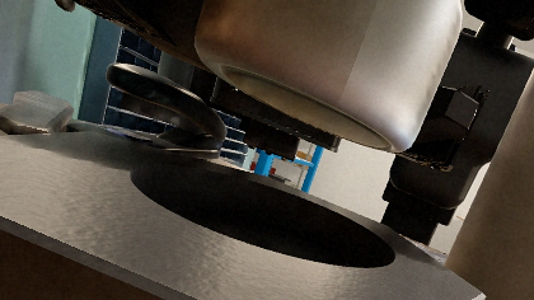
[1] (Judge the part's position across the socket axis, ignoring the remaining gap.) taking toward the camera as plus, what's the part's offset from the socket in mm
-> -15 mm
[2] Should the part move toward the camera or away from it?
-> toward
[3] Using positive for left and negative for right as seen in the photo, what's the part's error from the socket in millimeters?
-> +1 mm
